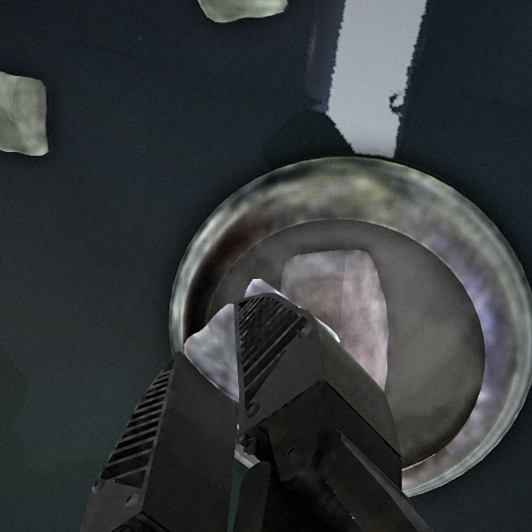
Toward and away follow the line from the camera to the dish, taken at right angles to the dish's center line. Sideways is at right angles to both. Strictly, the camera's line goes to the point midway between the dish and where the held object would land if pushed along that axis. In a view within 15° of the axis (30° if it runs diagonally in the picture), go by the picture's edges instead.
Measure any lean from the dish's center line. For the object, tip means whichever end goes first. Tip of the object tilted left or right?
Left

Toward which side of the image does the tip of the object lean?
Left

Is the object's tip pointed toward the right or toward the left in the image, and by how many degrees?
Toward the left, 8°

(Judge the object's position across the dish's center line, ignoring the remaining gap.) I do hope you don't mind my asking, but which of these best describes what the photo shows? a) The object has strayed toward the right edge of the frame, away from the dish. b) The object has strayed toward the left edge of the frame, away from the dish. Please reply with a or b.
b

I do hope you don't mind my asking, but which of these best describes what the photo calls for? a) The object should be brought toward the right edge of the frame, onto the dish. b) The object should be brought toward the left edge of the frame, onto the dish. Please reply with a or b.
a
